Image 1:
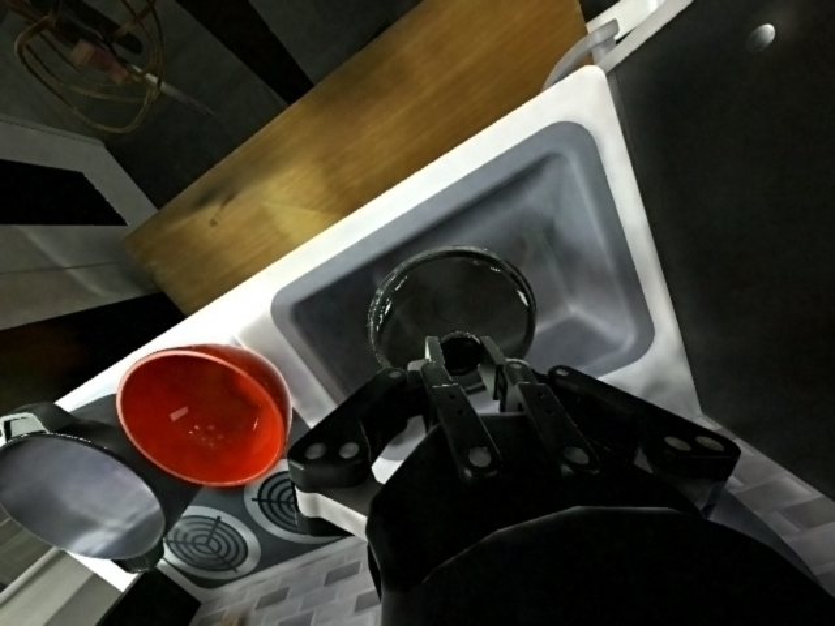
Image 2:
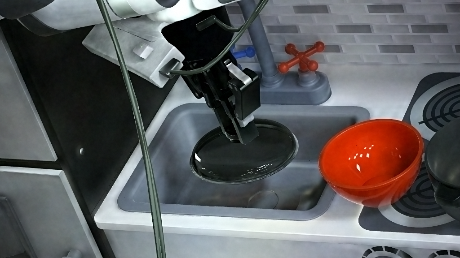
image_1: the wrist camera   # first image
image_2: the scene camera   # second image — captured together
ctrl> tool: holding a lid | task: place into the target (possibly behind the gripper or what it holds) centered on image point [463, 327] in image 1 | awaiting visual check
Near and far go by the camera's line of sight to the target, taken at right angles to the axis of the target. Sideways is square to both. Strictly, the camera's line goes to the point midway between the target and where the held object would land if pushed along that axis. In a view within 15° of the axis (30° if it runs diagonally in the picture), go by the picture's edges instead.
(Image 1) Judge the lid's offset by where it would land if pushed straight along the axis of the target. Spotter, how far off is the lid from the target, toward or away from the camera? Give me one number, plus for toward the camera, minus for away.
+7 mm
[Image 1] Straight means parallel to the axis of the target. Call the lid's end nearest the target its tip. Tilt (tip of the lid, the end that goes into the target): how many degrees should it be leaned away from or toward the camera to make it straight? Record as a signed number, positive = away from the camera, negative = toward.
9°
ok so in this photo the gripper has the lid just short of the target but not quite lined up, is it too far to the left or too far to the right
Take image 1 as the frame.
too far to the left
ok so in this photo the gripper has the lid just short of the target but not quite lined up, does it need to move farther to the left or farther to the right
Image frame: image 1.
farther to the right
